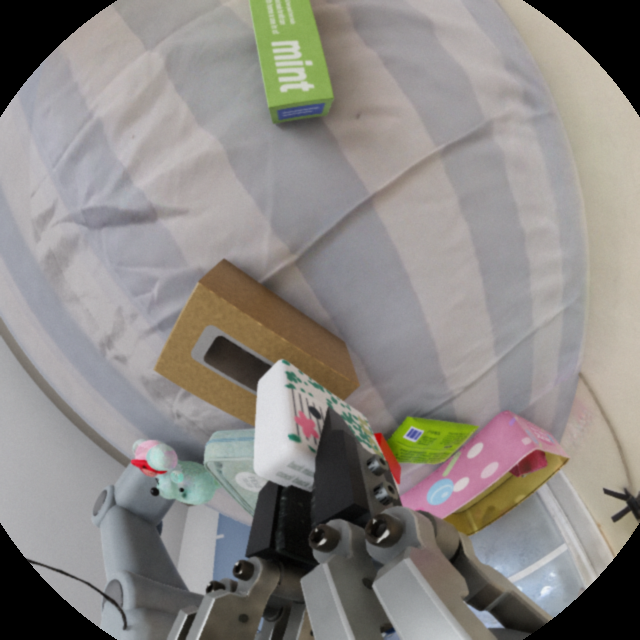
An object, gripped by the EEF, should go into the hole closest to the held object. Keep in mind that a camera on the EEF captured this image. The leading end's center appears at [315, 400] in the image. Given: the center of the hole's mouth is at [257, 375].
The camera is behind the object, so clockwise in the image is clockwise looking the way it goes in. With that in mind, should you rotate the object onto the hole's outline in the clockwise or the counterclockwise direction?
Rotate it in the counterclockwise direction.

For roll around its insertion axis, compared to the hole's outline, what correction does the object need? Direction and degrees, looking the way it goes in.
Counterclockwise 5.7°

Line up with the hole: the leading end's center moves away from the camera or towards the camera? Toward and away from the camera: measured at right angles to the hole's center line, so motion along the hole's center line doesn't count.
away

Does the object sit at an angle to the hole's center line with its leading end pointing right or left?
left

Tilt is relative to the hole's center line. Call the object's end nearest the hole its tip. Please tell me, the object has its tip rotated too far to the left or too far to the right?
Too far to the left.

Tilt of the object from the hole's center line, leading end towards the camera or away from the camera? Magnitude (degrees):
away, 5.5°

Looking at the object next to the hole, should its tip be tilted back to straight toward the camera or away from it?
Its tip should be tilted back toward the camera.
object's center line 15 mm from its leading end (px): [320, 422]
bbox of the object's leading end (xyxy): [256, 355, 365, 434]
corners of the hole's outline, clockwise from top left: [218, 333], [311, 388], [290, 409], [201, 360]
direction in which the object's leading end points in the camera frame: [-0.16, -0.35, 0.92]
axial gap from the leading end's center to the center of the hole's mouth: 21.5 mm
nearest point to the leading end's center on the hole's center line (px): [252, 403]
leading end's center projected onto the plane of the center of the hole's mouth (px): [312, 373]
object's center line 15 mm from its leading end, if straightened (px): [318, 424]
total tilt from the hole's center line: 6.5°
